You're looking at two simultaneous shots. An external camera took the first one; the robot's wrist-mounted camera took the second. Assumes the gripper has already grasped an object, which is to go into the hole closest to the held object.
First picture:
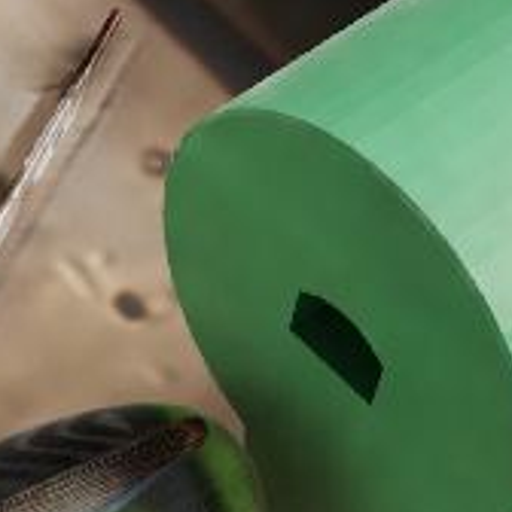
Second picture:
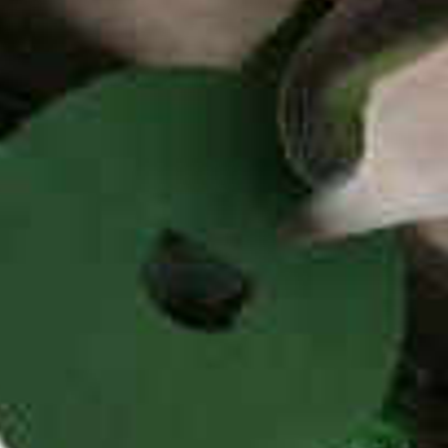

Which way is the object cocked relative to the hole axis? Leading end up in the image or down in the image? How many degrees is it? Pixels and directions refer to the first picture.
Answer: down, 3°

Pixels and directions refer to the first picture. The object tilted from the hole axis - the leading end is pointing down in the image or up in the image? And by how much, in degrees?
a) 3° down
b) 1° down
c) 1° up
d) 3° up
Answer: a

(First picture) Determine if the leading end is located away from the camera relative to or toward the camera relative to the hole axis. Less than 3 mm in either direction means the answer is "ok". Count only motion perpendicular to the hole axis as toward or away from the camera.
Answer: away

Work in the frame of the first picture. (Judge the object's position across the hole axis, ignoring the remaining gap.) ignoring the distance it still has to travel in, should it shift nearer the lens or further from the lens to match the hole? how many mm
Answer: nearer the lens, 4.6 mm

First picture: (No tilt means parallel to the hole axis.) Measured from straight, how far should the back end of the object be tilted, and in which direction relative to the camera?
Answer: 4°, away from the camera

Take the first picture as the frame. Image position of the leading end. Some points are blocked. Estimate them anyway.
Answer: [201, 425]

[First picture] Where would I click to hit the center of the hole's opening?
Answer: [337, 341]

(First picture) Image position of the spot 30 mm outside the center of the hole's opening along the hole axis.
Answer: [146, 474]

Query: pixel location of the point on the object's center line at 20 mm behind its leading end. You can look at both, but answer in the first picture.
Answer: [70, 505]

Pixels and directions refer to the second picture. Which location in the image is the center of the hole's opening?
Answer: [193, 286]

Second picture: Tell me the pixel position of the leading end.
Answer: [283, 235]

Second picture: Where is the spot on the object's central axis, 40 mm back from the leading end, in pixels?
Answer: [422, 172]

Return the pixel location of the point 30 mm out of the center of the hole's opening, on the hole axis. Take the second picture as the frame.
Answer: [289, 226]

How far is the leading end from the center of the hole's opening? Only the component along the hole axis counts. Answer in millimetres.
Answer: 18.3 mm

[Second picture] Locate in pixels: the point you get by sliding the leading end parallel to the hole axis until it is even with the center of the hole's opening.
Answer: [225, 271]

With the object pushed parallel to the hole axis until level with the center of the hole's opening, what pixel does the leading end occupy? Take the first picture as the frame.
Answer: [315, 346]
